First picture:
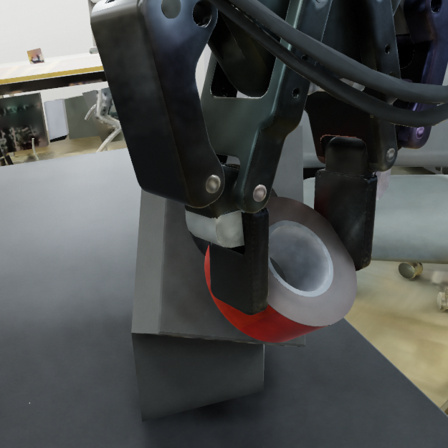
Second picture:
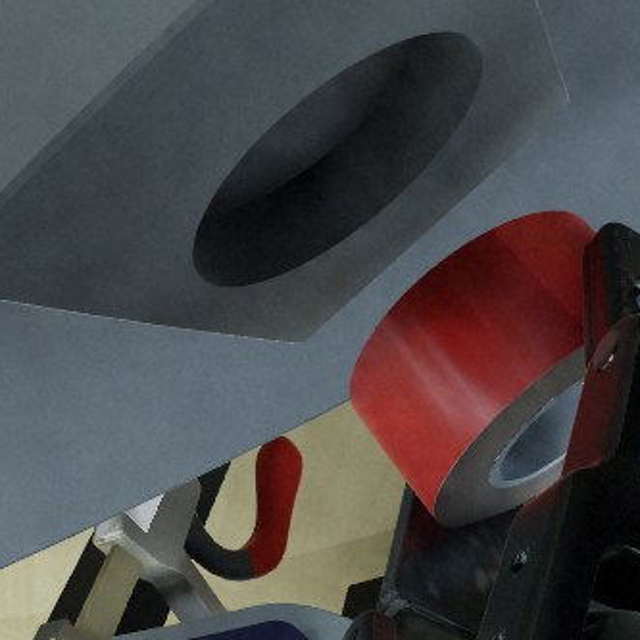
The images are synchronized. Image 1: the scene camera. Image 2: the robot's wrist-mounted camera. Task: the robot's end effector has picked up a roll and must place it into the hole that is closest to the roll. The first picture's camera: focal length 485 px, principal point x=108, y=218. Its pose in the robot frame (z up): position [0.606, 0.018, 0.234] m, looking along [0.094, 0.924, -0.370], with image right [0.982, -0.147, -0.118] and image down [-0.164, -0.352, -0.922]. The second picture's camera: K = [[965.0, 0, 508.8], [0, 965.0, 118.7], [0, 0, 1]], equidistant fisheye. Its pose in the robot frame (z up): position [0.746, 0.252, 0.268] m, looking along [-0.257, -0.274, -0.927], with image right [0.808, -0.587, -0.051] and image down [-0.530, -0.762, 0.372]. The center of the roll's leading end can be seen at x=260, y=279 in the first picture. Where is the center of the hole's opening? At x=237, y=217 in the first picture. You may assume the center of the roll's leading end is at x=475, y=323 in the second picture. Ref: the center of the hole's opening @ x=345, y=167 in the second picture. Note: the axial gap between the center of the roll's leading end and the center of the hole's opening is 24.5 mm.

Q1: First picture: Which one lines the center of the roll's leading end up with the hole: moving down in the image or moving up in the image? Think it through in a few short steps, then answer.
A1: Leading end at x=260, y=279, hole at x=237, y=217
Gap along the axis ≈ 24.5 mm
Pushed straight in, it lands at x=228, y=284
Its miss has a component of 63.1 px down in the image
Scale that way ≈ 2.16 px/mm
Offset = 63.1 / 2.16 = 29.2 mm
Answer: up
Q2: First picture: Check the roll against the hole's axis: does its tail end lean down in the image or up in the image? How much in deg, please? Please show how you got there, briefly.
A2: Leading end at x=260, y=279
20 mm back along its center line: x=291, y=261
If it were straight, that would be at x=291, y=275
The difference has a component of 13.0 px up in the image
At about 2.72 px/mm, that's 13.0 / 2.72 = 4.8 mm
Its tail end leans asin(4.8 / 20) = 14° that way, so its leading end points down in the image
Answer: 14° up
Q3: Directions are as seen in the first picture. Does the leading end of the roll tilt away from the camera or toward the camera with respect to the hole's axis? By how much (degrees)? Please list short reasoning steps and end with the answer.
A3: If it were straight, the roll would be seen about 35° from end-on
It's seen about 41° from end-on
Its tail end leans 41 - 35 = 6° away from the camera, so its leading end points toward the camera
Answer: 6° toward
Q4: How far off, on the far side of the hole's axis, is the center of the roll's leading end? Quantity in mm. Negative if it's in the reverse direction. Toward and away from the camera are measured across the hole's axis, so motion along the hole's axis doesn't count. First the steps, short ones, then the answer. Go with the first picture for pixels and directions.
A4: The first picture: leading end at x=260, y=279, hole at x=237, y=217
The second picture: leading end at x=475, y=323, hole at x=345, y=167
Let g be the gap along the axis, d the offset away from the first picture's camera, and s the offset downward in the first picture
s ≈ 29.2 mm
In the first picture it looks -1.0 mm out along the axis: 0.56 g + 0.82 d - 0.09 s = -1.0
In the second picture it looks 34.7 mm out along the axis: 0.93 g - 0.16 d + 0.33 s = 34.7
Solving: g = 24.4 mm, d = -14.7 mm
Answer: -14.7
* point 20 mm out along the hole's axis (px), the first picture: x=261, y=207
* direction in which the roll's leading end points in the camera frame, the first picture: [-0.32, 0.45, 0.84]
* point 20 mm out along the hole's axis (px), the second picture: x=431, y=269
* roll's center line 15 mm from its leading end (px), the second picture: x=529, y=385
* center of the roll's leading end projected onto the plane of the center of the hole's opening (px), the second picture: x=386, y=220
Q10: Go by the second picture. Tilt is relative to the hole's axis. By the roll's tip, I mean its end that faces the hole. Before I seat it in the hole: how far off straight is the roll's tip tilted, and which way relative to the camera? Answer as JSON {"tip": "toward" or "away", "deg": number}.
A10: {"tip": "away", "deg": 15}
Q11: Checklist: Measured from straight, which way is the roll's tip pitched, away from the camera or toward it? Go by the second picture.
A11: The tip is pitched 15° away from the camera.
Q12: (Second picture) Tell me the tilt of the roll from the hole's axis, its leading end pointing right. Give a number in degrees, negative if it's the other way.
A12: +1
